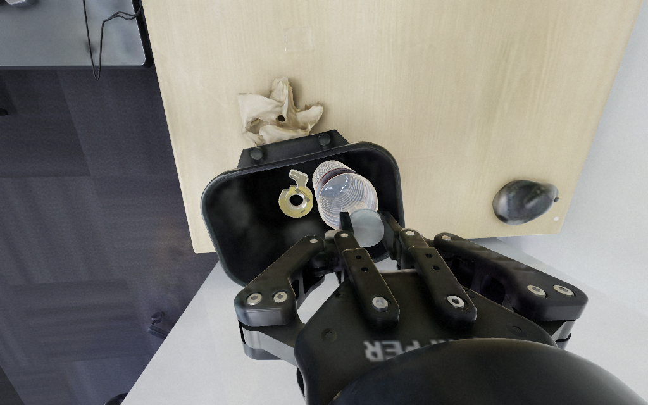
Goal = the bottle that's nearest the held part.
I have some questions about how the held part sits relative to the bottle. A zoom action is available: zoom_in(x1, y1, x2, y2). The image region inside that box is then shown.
zoom_in(310, 170, 410, 270)
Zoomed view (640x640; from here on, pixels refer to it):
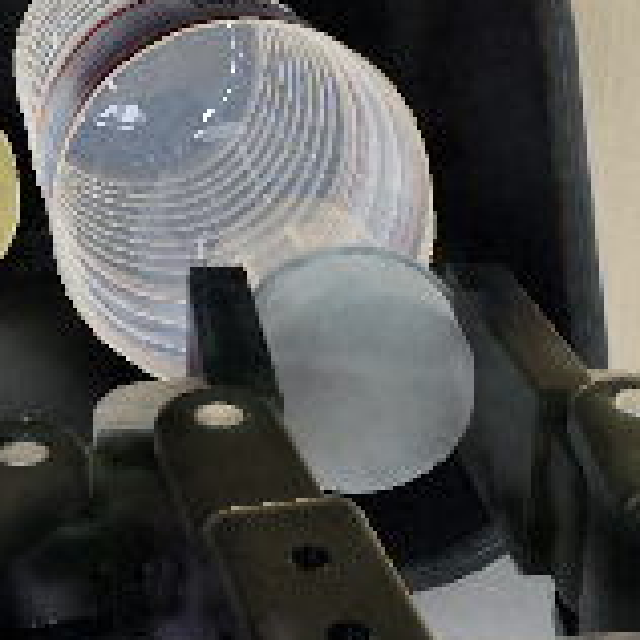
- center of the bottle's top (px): (316, 318)
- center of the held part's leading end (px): (345, 350)
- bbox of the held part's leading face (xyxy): [228, 242, 462, 451]
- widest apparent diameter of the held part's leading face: 236 px
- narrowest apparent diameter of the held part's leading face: 206 px
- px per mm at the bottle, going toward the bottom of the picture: 7.0
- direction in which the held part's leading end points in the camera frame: [0.00, -0.36, 0.93]
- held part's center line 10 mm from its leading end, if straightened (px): (369, 383)
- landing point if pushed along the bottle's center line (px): (320, 315)
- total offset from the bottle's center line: 0.7 mm
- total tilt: 7 deg
